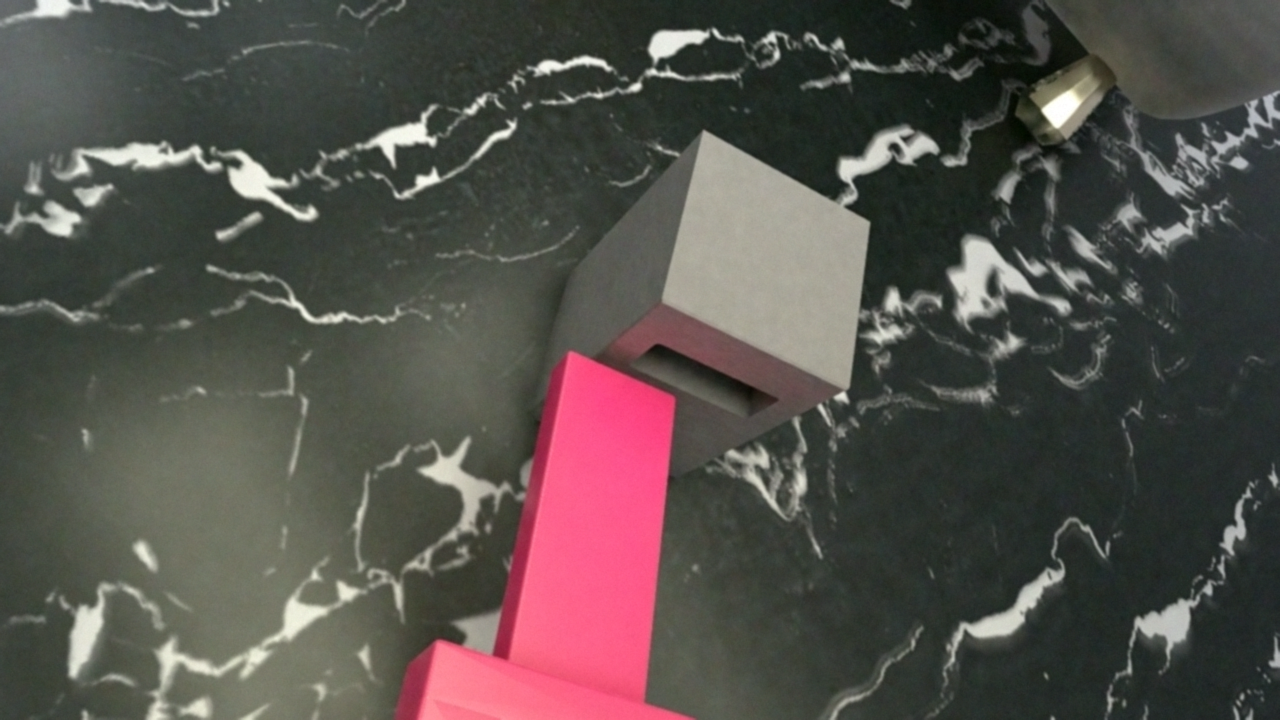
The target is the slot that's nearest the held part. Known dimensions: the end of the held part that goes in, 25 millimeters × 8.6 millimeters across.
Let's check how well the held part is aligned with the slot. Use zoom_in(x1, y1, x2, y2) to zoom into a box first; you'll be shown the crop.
zoom_in(250, 90, 880, 720)
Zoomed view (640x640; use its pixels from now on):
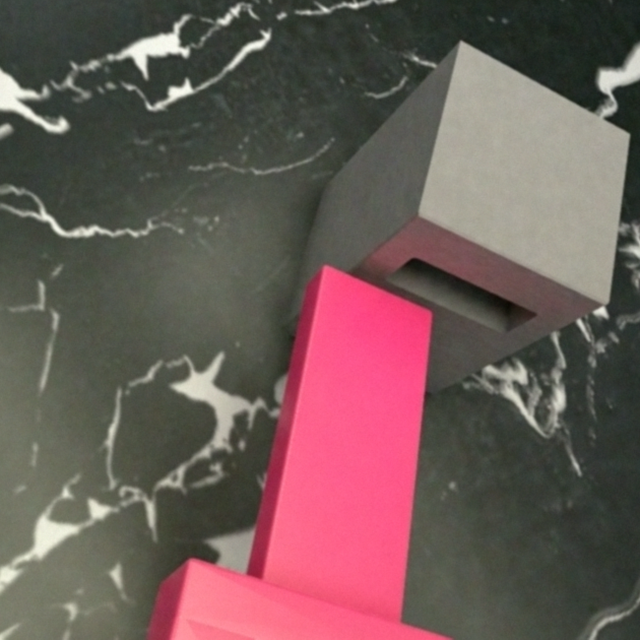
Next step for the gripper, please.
Swing the held part's back end 5° to the left and 10° away from the viewer, pivoting on its leading end. Move the held part 18.0 mm to the right. Then push it straight in.
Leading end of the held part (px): (370, 297)
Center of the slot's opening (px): (461, 297)
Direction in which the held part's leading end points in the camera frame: [0.11, -0.77, 0.63]
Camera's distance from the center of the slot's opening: 20.0 cm
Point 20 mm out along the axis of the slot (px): (442, 386)
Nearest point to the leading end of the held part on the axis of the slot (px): (457, 317)
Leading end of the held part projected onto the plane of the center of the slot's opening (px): (375, 277)
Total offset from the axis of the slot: 18.0 mm
